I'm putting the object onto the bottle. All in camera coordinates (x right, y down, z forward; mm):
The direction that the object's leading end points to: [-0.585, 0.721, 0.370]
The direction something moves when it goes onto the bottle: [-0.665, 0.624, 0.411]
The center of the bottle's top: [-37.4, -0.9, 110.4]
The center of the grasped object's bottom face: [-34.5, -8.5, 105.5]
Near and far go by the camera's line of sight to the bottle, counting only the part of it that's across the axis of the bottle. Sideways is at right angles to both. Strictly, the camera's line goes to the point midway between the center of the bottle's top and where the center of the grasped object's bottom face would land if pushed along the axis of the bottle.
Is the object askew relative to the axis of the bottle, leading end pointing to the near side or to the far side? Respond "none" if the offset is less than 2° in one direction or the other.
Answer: Near side

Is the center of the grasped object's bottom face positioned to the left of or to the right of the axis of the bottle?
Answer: Left

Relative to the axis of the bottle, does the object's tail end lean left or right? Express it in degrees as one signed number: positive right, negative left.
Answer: -6
